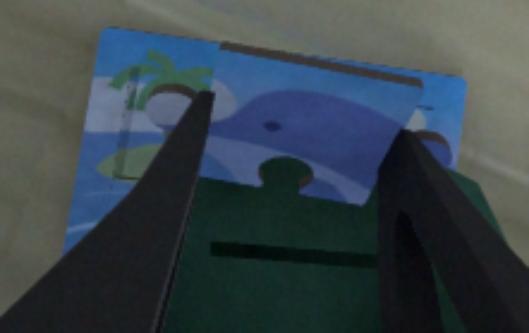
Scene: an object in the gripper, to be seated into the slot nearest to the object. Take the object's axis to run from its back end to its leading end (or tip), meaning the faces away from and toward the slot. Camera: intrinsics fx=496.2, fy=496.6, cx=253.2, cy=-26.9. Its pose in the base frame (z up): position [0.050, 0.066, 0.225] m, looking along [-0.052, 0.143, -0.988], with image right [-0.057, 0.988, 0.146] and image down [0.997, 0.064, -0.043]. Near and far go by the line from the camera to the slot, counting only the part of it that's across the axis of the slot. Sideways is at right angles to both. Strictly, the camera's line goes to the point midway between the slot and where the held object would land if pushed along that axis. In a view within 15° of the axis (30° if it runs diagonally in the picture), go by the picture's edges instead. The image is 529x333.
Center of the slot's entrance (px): (350, 259)
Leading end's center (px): (279, 185)
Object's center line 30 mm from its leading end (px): (310, 98)
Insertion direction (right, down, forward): [-0.21, 0.85, 0.49]
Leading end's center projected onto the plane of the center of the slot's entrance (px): (269, 214)
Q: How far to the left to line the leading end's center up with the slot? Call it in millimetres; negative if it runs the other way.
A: -21
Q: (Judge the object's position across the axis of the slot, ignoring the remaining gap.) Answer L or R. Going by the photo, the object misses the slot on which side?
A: L
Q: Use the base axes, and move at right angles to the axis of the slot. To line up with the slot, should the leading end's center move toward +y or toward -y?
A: +y
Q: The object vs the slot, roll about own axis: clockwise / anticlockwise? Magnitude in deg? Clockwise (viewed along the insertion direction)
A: Clockwise, 6 degrees
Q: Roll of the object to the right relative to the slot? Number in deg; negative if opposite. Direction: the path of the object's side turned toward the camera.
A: -6
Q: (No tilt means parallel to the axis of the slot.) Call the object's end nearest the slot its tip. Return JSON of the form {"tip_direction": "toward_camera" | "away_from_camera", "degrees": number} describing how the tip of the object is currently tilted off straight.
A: {"tip_direction": "away_from_camera", "degrees": 4}
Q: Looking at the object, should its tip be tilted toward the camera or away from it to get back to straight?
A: toward
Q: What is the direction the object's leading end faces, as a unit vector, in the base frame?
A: [0.79, -0.05, -0.61]
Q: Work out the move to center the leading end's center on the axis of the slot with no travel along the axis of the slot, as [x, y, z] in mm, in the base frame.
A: [7.0, 18.1, 8.0]
